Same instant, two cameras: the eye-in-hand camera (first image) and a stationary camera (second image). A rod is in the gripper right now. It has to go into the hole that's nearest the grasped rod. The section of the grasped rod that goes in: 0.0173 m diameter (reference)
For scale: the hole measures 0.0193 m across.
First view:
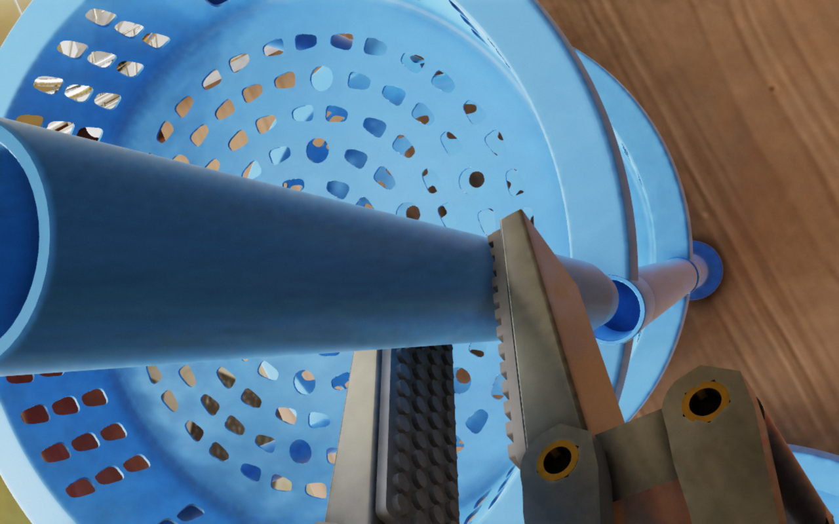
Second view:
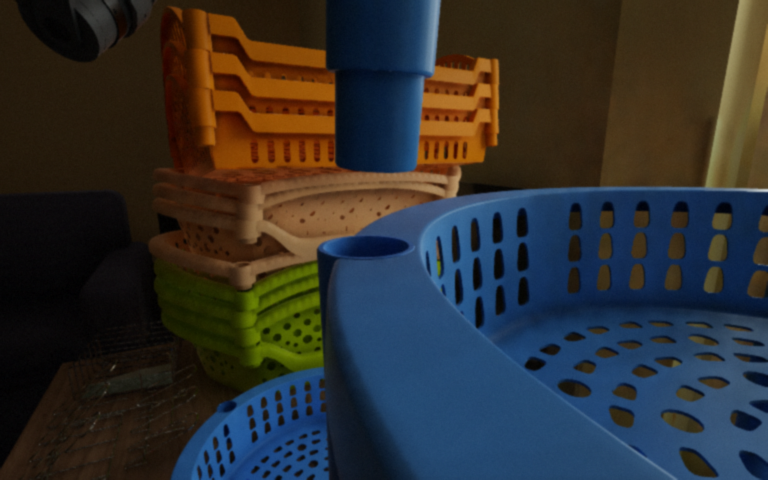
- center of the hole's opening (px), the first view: [609, 309]
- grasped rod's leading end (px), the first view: [590, 298]
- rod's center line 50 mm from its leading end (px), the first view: [542, 294]
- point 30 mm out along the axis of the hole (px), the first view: [591, 318]
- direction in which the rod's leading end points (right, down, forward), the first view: [0.41, 0.06, 0.91]
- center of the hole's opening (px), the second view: [366, 245]
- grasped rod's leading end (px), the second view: [375, 166]
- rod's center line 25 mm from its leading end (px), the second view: [381, 35]
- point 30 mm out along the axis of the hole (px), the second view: [364, 110]
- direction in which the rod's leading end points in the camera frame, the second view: [-0.05, 0.95, 0.31]
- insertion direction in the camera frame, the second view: [0.00, 0.97, 0.23]
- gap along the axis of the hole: 18.4 mm
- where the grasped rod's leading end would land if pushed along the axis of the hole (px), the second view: [376, 250]
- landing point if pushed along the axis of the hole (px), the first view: [601, 295]

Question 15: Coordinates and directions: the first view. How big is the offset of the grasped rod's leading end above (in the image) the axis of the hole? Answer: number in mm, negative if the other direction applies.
4.7

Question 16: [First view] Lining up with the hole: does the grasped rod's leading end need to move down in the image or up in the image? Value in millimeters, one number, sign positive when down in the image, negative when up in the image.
4.7

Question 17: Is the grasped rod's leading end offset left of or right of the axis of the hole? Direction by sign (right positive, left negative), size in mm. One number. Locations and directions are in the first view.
-2.4

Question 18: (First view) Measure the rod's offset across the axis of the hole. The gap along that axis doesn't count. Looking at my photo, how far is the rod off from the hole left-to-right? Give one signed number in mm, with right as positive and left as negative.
-2.4 mm

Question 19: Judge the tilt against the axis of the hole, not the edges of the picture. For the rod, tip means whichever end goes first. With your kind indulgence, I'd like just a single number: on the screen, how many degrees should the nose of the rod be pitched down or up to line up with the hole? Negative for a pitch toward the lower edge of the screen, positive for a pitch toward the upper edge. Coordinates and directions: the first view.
+5°
